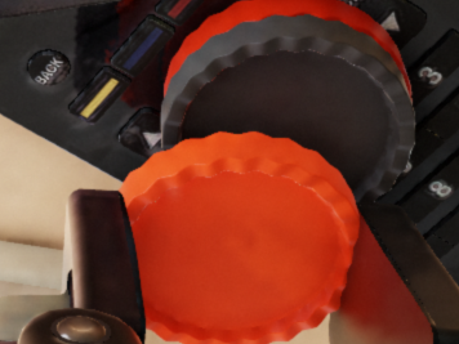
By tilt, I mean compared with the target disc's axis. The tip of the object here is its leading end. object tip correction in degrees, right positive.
2.6
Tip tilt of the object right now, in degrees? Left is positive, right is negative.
+2.6°
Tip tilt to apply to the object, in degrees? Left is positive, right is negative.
-2.6°
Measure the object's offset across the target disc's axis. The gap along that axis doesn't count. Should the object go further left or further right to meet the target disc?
right
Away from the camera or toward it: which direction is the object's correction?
Toward the camera.
